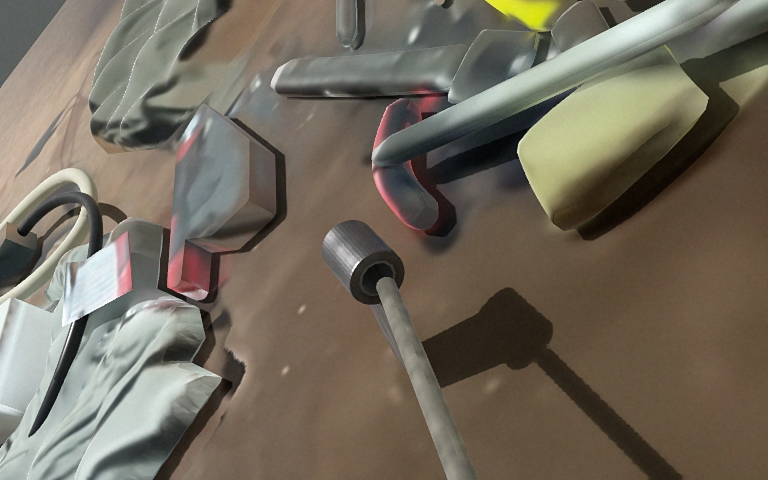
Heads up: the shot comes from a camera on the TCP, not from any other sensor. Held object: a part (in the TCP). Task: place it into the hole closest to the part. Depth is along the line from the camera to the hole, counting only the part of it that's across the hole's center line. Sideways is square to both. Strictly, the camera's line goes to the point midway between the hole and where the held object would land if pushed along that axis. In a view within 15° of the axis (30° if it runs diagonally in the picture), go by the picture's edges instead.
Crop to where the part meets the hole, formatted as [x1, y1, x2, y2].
[330, 250, 460, 380]
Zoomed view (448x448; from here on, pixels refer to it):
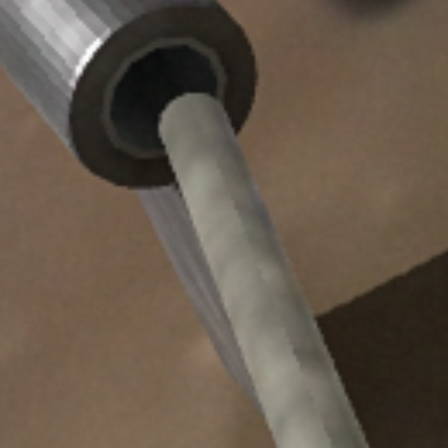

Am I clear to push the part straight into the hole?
No. Swing the part's rear end 9 deg right and 14 deg away from the camera, pivoting on its leading end. Then guide it straight in.

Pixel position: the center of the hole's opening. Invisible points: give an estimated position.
(164, 98)

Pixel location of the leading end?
(193, 124)

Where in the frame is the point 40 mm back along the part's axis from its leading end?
(296, 382)

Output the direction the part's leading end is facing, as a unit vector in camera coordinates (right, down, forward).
[-0.16, -0.36, 0.92]

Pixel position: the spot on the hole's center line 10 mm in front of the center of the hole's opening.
(221, 160)

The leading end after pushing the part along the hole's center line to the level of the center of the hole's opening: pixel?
(167, 95)

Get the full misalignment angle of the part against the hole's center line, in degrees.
17 deg
